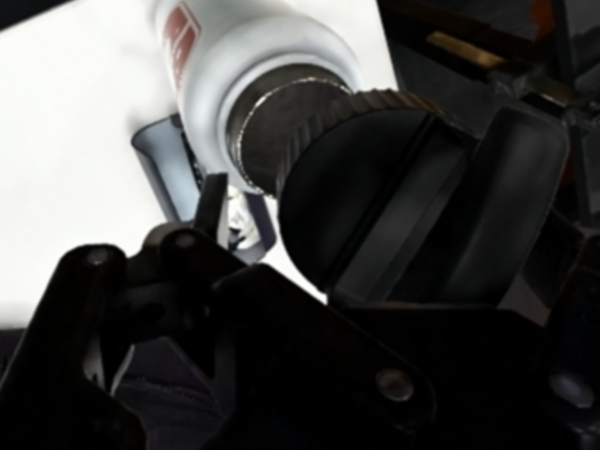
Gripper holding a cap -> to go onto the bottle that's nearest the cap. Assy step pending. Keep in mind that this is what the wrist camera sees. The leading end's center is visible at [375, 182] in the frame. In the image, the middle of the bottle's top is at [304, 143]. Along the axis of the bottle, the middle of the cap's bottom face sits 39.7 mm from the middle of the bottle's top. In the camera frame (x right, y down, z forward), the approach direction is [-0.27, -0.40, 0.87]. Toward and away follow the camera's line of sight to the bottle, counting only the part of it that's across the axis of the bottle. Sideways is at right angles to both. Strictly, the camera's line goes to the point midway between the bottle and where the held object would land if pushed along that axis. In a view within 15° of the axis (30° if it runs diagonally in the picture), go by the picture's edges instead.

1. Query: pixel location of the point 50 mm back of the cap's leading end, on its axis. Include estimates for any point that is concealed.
[418, 272]

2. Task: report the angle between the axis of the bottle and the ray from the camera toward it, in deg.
34°

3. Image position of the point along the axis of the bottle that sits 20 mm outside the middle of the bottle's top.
[321, 167]

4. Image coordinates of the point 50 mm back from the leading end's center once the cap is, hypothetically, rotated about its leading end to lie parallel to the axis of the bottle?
[466, 283]

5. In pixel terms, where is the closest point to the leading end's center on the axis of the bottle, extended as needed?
[342, 195]

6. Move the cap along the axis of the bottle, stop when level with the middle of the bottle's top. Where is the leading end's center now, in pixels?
[331, 133]

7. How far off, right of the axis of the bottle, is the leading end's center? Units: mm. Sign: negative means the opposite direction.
+11.4

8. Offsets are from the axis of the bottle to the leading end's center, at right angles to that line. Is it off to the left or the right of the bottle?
right

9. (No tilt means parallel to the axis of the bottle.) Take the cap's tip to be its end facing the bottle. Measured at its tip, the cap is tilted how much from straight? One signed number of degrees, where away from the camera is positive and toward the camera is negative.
+14°

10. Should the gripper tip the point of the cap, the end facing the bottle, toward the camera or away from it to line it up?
Toward the camera

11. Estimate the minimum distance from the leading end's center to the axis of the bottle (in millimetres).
12.4 mm
